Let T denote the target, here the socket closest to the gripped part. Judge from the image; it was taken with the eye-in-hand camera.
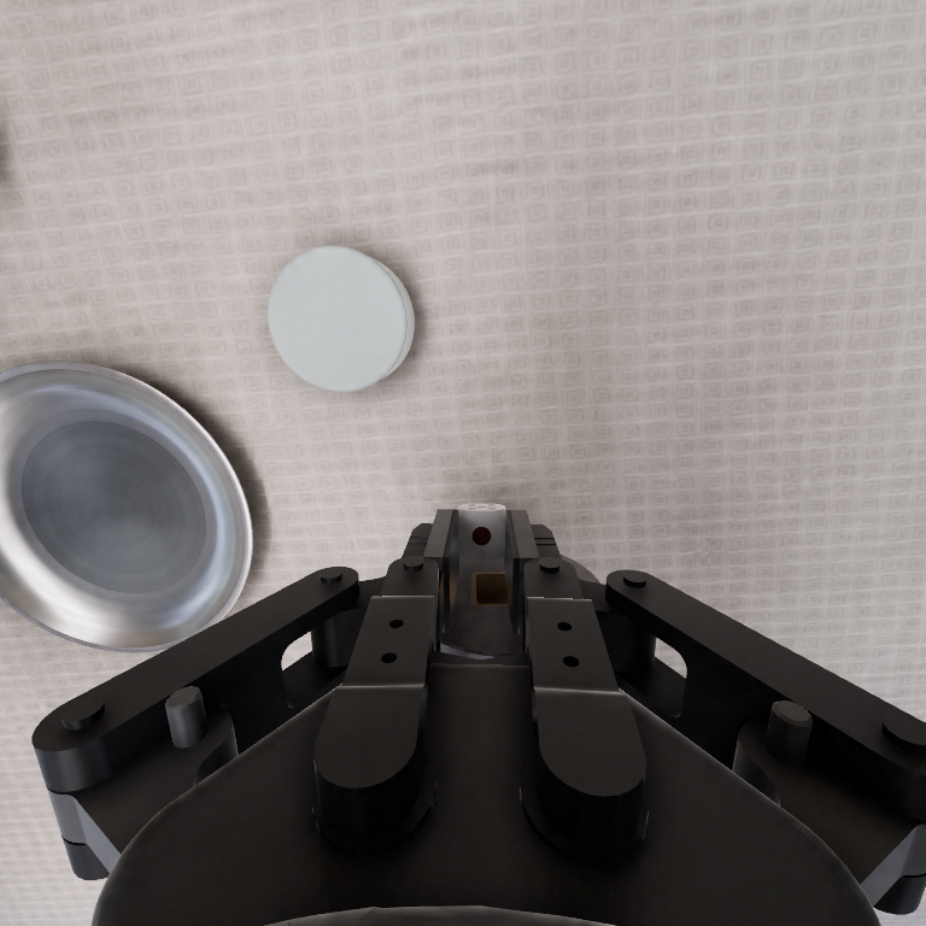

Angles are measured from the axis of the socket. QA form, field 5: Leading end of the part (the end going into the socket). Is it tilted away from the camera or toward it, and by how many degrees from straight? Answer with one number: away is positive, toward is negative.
-12°

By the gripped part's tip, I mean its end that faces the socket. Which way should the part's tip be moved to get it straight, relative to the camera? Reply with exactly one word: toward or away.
away

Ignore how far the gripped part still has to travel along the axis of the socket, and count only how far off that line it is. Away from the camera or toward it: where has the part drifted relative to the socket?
Away from it

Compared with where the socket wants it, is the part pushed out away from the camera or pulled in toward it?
Pushed out

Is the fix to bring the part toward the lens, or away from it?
Toward the lens, 8.1 mm.

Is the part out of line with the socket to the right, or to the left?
left

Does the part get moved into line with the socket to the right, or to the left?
right

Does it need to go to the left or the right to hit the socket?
right
